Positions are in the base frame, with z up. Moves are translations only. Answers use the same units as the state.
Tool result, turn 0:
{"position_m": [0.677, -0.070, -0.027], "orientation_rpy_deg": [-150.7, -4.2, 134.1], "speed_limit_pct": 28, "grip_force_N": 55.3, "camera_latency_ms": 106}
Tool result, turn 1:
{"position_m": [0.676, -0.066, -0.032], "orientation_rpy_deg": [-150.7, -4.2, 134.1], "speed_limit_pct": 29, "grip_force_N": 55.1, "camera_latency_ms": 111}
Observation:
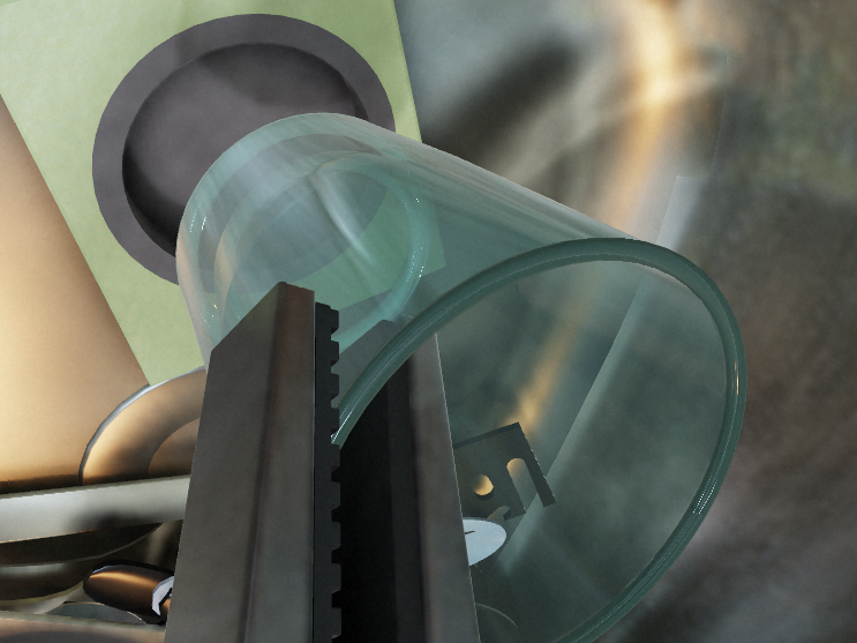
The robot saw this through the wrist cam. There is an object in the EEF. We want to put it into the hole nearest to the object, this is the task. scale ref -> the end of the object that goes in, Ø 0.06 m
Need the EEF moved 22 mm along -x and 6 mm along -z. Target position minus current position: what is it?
[-0.022, 0.000, -0.006]
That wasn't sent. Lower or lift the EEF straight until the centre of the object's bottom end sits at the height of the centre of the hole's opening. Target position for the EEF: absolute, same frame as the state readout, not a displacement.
[0.676, -0.066, -0.066]
